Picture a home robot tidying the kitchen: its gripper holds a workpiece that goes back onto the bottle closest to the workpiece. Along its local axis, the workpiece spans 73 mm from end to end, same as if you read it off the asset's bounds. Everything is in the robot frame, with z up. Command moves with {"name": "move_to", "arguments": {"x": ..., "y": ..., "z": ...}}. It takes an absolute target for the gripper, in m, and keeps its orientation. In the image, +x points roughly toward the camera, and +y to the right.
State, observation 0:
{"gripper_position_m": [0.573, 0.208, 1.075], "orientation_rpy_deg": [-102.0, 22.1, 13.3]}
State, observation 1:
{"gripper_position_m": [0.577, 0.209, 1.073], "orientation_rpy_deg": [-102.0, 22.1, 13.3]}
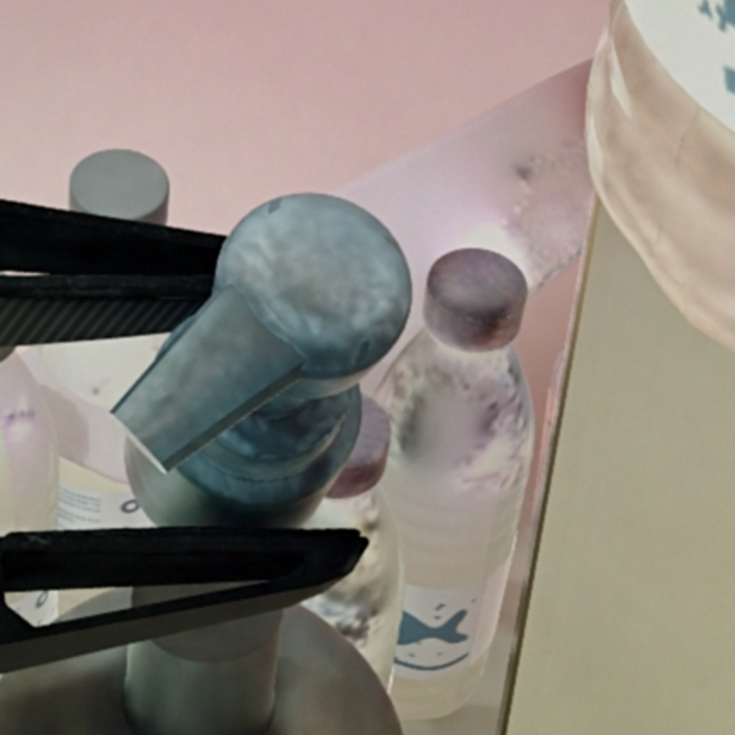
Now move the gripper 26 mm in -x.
{"name": "move_to", "arguments": {"x": 0.551, "y": 0.209, "z": 1.073}}

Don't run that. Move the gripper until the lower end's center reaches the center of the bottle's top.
{"name": "move_to", "arguments": {"x": 0.574, "y": 0.208, "z": 1.034}}

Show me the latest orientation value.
[-102.0, 22.1, 13.3]
